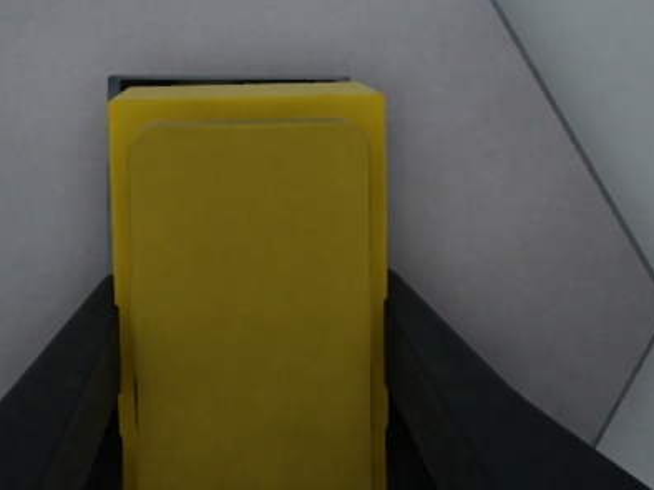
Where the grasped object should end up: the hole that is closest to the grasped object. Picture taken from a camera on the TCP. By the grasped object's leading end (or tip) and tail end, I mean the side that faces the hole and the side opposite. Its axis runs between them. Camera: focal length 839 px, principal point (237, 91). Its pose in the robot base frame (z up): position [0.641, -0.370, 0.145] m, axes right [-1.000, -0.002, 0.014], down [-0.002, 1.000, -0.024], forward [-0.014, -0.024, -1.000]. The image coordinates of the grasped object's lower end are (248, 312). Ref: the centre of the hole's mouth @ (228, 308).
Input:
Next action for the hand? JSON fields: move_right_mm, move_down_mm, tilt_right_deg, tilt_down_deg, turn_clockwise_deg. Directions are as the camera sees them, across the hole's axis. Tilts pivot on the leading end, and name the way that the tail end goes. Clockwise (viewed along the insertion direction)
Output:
{"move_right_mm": -2.8, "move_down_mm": 0.5, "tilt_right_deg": 0, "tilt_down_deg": -6, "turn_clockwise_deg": 1}
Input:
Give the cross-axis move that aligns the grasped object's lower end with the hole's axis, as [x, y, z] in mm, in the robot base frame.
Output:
[2.8, 0.5, 0.0]
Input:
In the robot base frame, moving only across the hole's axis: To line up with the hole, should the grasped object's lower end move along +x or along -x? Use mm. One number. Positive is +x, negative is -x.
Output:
2.8
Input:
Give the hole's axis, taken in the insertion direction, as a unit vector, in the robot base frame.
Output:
[0.00, 0.00, -1.00]
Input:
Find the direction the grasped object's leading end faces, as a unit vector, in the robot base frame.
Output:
[0.00, -0.11, -0.99]
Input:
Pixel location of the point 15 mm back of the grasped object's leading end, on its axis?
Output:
(251, 355)
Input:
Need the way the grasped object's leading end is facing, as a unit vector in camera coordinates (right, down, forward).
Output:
[-0.01, -0.09, 1.00]
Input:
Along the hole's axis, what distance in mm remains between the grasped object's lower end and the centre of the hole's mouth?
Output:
Can't tell exactly when looking along the axis: about 0 to 12 mm. A side view would settle it.
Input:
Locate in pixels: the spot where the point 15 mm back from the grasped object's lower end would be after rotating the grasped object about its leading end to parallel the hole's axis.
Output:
(252, 341)
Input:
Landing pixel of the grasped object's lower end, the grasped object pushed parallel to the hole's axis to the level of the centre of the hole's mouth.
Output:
(248, 305)
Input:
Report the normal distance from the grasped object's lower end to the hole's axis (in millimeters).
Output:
2.8
